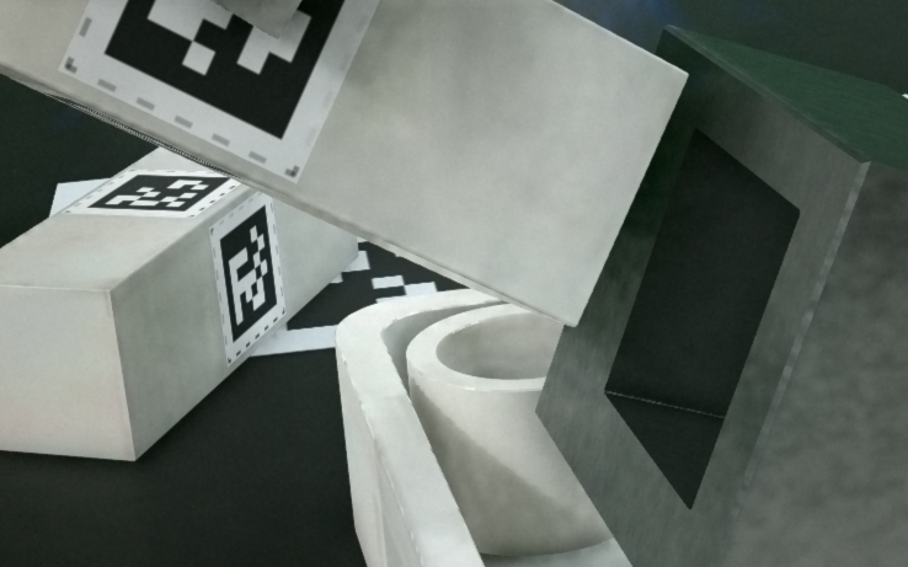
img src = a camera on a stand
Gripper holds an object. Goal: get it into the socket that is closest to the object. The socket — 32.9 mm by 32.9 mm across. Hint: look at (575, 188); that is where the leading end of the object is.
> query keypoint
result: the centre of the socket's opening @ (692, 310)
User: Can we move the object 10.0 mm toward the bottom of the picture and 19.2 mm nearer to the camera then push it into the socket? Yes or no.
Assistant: No. Swing the object's back end 11° toward the bottom of the picture and 6° further from the camera, pivoting on its leading end. Twist it 13° clockwise, as seen from its back end. Then make that move, and slide it straight in.
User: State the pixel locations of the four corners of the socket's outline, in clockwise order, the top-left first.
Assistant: (695, 126), (801, 210), (690, 511), (603, 392)
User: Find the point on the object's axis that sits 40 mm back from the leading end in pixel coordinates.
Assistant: (269, 37)
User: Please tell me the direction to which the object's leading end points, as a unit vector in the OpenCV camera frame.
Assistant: [0.84, 0.36, 0.40]
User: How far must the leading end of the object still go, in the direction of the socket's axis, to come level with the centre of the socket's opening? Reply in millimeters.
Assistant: 9.5 mm
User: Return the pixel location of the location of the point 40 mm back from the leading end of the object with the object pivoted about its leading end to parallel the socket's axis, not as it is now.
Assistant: (238, 104)
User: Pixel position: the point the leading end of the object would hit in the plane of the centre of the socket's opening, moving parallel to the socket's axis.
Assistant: (651, 207)
